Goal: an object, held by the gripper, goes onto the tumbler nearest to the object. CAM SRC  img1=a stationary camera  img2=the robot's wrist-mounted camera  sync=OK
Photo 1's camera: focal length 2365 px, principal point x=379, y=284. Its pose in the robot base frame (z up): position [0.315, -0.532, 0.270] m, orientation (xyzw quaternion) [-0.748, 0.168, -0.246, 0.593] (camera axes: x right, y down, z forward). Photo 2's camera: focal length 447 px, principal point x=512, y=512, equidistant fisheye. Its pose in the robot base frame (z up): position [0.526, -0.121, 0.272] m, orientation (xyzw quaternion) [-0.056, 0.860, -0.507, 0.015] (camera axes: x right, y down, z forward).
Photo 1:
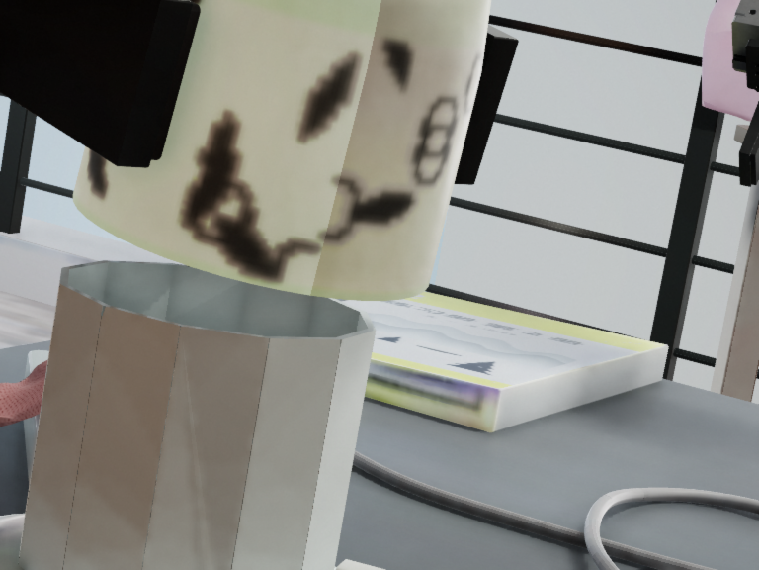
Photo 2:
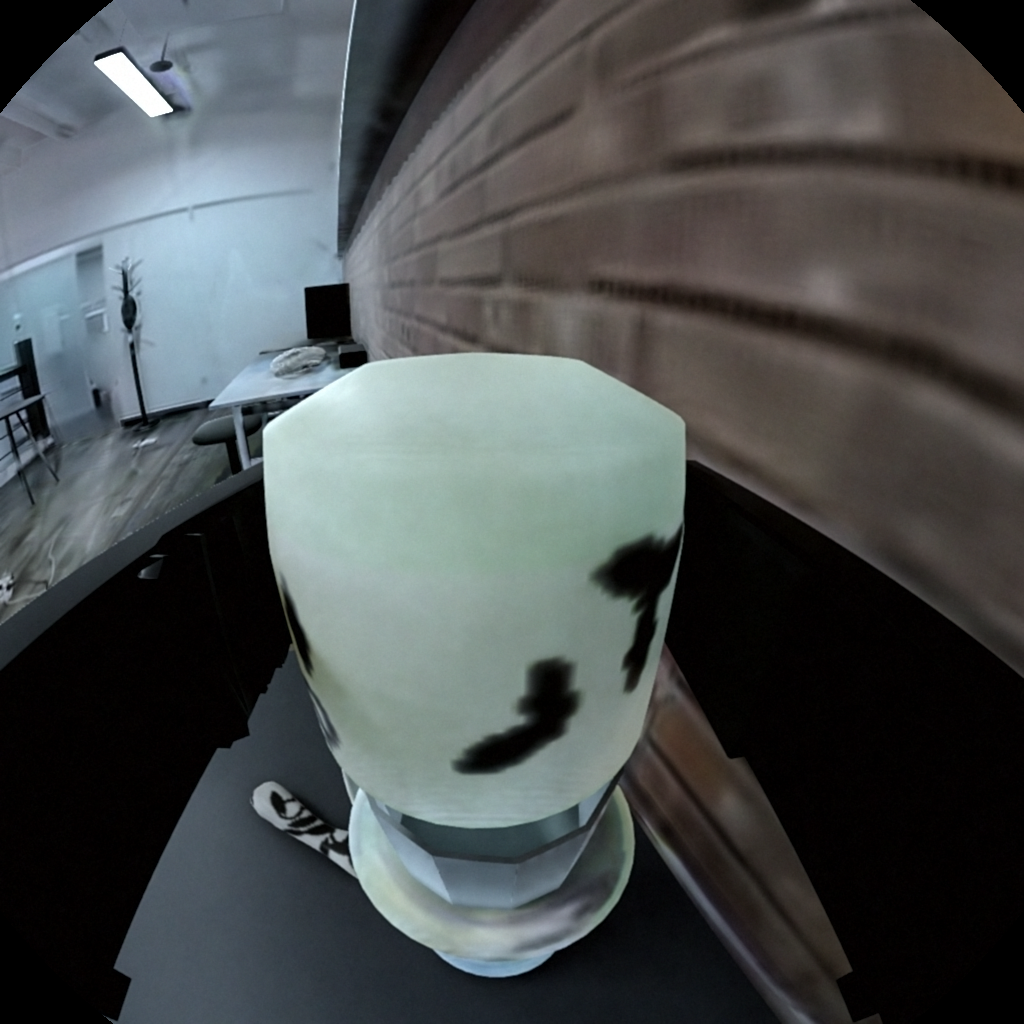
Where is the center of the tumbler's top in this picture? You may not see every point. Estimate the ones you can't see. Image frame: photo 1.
x=217, y=298

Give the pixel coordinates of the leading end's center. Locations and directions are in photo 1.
x=252, y=237

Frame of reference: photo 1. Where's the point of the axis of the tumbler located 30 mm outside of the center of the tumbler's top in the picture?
x=244, y=135

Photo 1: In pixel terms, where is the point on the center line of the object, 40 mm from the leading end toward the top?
x=306, y=20

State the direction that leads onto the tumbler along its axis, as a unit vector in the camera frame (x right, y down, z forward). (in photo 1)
[-0.17, 0.97, 0.17]

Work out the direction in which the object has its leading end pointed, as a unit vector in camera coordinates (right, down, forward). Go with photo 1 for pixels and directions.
[-0.25, 0.94, 0.24]

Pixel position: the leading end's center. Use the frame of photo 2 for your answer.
x=481, y=683

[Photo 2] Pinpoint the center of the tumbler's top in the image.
x=488, y=737

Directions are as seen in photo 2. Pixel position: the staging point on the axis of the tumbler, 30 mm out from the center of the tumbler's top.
x=488, y=641

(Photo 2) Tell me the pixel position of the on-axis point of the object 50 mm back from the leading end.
x=474, y=432

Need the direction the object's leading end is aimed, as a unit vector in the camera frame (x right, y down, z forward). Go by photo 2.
[-0.01, 0.92, 0.39]

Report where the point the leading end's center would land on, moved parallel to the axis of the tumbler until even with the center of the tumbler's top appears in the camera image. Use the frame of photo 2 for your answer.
x=482, y=718

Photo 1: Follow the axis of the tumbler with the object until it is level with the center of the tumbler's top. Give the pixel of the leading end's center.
x=241, y=305

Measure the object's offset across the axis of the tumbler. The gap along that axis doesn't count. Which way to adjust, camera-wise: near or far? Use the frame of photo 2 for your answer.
Near.

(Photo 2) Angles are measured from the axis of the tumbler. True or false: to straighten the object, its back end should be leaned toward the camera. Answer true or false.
true

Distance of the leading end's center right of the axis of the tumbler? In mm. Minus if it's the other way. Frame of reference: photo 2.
-1.3

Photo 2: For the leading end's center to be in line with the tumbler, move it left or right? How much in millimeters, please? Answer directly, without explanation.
Right, 1.3 mm
